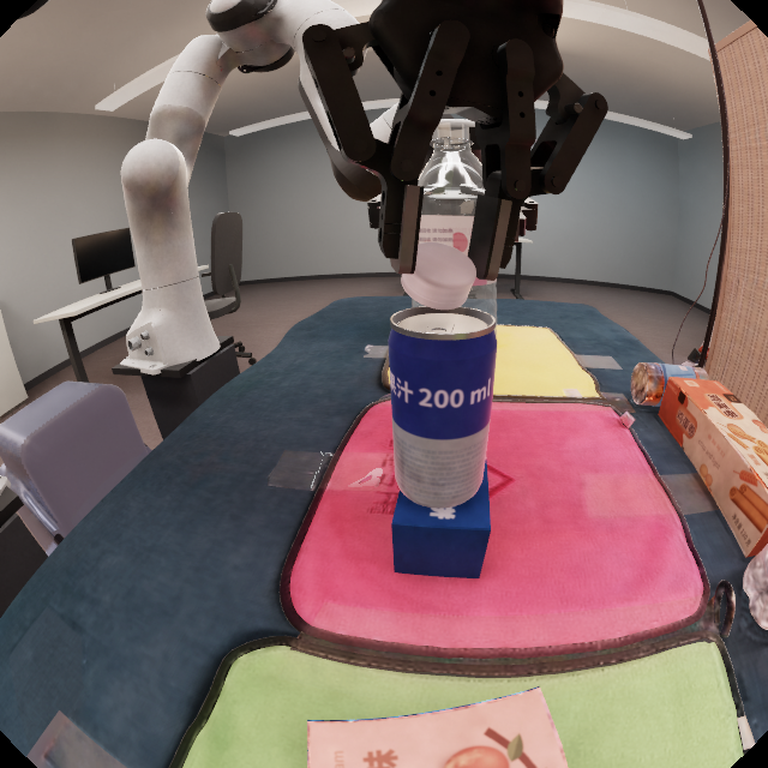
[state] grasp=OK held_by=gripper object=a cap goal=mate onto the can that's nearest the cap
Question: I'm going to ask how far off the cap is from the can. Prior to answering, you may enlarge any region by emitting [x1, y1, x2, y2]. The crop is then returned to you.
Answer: [340, 210, 520, 390]
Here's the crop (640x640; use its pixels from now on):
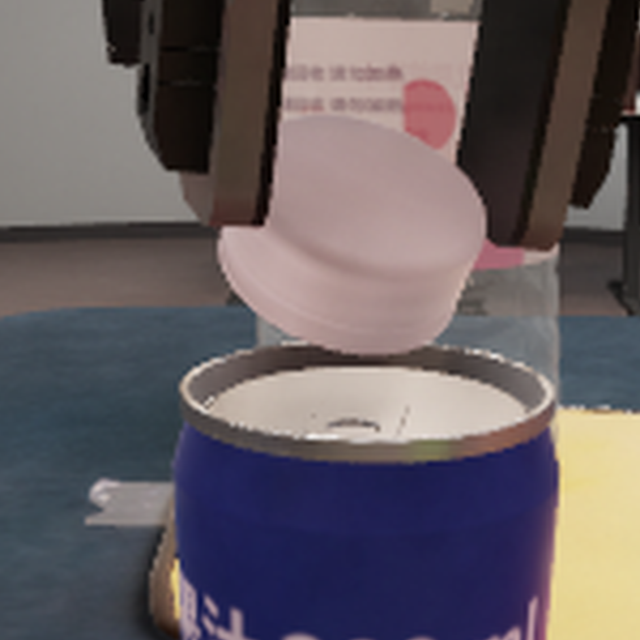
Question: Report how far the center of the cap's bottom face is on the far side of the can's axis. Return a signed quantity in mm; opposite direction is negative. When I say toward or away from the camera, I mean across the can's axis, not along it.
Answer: 1.0
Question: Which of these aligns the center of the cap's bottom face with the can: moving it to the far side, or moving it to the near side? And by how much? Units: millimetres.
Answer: 1.0 mm to the near side
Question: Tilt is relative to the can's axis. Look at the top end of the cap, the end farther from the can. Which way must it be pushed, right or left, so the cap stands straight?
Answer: Left
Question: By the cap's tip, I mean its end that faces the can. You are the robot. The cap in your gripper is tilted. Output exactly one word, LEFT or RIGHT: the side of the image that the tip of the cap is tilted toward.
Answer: LEFT
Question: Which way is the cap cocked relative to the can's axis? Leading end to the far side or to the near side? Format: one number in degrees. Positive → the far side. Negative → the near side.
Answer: 29
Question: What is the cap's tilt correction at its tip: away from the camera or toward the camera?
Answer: The tip needs 29° toward the camera.
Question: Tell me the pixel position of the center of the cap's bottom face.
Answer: (338, 269)
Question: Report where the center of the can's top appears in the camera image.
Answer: (367, 400)
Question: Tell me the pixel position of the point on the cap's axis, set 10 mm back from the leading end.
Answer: (358, 212)
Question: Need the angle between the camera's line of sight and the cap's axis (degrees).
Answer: 52
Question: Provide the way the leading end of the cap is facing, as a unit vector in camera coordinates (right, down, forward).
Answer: [-0.17, 0.54, 0.82]
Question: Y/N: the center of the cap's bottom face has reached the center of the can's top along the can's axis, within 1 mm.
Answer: No
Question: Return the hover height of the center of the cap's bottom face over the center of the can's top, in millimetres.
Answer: 17.9
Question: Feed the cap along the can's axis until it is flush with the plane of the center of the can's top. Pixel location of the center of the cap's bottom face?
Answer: (338, 397)
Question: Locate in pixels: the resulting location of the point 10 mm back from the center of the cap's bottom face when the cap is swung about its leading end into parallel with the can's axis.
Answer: (337, 195)
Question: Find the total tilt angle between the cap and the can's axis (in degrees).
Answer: 33
